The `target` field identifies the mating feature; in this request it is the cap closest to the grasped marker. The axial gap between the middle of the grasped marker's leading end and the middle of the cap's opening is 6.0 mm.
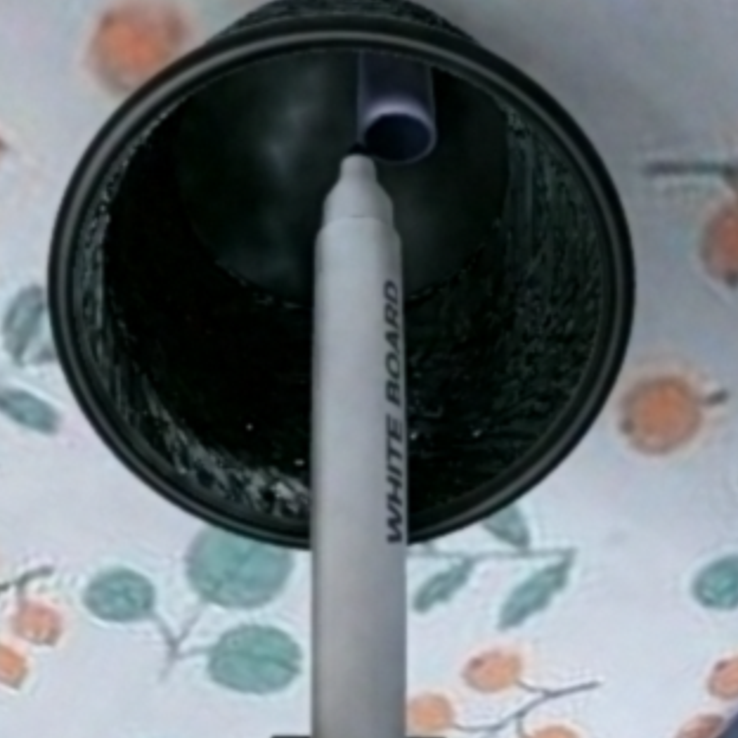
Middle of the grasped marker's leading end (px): [357, 145]
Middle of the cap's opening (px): [397, 138]
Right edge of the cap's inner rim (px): [430, 138]
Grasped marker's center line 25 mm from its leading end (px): [357, 238]
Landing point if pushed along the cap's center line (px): [357, 125]
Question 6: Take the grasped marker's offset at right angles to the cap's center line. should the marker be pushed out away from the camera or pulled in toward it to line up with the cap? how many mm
pushed out away from the camera, 4.2 mm
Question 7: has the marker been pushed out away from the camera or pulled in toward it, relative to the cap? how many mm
pulled in toward the camera, 4.2 mm
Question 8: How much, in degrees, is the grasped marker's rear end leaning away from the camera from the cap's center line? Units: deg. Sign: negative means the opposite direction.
-1
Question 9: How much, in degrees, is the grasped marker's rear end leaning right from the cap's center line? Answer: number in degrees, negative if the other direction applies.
0
